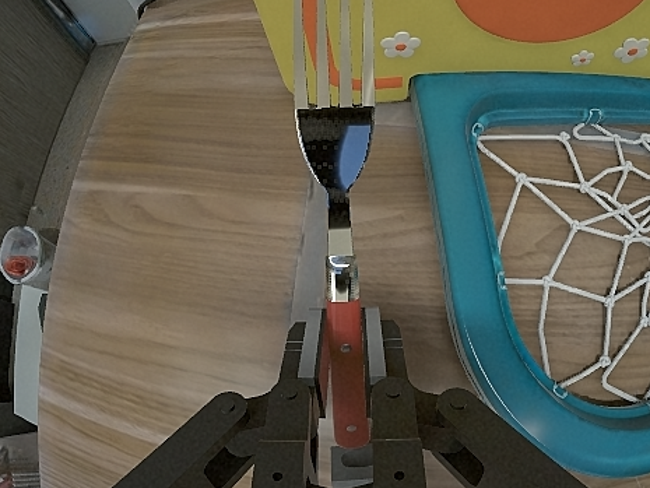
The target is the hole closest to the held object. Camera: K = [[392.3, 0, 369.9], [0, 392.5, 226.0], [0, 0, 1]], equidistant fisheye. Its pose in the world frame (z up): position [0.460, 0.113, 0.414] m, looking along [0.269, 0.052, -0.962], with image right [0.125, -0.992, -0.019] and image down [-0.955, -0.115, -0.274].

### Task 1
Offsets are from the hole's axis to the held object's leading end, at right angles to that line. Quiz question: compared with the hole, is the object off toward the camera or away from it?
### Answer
Away from it

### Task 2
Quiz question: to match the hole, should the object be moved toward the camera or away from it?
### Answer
Toward it

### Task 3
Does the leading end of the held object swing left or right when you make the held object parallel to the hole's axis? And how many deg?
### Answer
Right, 1 degree

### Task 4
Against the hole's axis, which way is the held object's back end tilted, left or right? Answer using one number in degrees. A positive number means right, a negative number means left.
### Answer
1

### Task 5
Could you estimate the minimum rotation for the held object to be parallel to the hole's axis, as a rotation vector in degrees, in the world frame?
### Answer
[-2, 4, 1]
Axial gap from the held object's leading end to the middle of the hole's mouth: 6.9 mm

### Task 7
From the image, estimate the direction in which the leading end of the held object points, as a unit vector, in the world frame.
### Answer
[-0.79, -0.10, -0.61]
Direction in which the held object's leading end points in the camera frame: [0.01, 0.93, 0.37]

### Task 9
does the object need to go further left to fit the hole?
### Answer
no
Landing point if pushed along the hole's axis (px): [353, 452]

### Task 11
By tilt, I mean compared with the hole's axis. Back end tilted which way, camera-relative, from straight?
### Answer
Toward the camera.
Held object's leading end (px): [352, 444]
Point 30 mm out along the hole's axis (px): [355, 417]
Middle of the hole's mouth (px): [359, 458]
